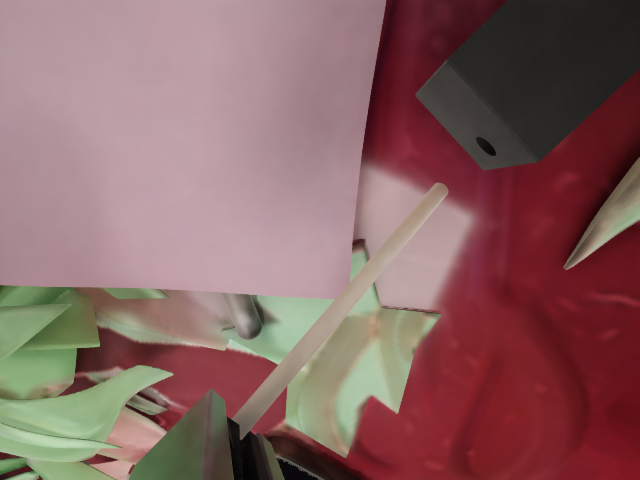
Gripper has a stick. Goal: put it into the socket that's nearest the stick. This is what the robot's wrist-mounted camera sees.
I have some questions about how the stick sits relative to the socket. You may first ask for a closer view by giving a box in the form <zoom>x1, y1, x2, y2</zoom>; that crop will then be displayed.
<zoom>370, 100, 540, 270</zoom>
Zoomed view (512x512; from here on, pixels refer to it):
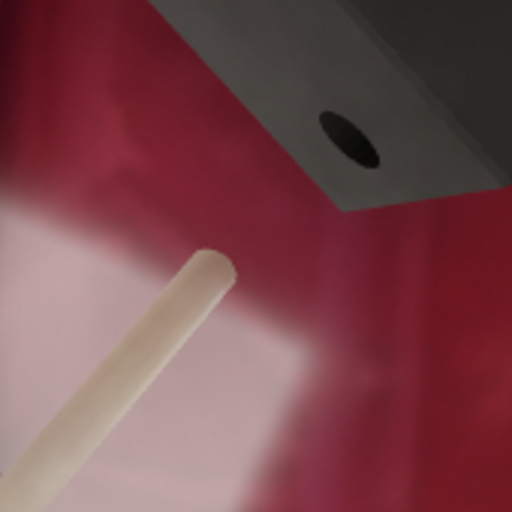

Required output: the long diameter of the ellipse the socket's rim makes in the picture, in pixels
80 px

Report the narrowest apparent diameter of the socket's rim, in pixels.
28 px

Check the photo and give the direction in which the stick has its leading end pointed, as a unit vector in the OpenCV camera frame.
[0.64, -0.68, 0.36]

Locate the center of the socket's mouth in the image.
(349,139)

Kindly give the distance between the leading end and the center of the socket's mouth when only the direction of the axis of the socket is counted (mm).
15.1 mm

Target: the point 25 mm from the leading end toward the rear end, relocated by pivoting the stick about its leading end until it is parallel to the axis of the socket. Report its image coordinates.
(5,464)

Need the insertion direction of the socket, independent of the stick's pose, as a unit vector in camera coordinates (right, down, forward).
[0.72, -0.69, -0.08]

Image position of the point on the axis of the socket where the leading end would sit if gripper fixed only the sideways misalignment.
(217,264)

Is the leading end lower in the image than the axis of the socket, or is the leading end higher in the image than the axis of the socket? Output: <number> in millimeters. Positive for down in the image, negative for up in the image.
0.1

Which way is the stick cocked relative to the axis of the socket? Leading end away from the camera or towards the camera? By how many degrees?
Away, 25°

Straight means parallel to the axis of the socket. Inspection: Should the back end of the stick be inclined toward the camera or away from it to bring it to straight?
The back end should be inclined 25° away from the camera.

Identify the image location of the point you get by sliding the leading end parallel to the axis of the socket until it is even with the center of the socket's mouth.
(348,141)

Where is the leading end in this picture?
(217,265)

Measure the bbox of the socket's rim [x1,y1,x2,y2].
[319, 110, 379, 168]
